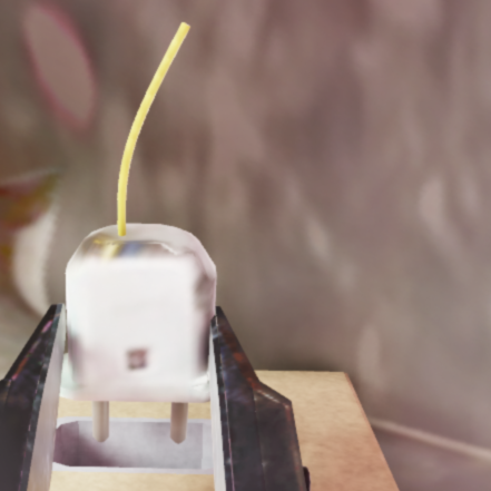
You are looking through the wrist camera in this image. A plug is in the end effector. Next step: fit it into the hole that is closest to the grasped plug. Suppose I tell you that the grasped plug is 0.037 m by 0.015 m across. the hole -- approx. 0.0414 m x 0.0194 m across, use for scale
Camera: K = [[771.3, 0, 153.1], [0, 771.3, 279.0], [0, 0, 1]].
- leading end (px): [139, 440]
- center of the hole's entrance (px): [138, 443]
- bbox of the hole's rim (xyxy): [46, 420, 229, 469]
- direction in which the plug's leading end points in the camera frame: [-0.02, 0.87, 0.49]
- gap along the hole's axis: 1.2 mm
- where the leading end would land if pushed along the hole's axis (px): [139, 444]
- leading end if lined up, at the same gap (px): [138, 439]
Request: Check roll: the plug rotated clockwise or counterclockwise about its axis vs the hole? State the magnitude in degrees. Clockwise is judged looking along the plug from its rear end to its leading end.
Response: 1 degree counterclockwise
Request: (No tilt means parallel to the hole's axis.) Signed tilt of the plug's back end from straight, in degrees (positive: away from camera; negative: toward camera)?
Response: -9°
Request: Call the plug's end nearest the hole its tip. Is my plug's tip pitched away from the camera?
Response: Yes.
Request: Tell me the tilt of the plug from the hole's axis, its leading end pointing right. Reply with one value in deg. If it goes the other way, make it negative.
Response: 0
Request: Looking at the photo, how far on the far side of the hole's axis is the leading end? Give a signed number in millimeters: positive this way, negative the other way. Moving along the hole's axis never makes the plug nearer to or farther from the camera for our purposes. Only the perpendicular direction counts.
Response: -0.5
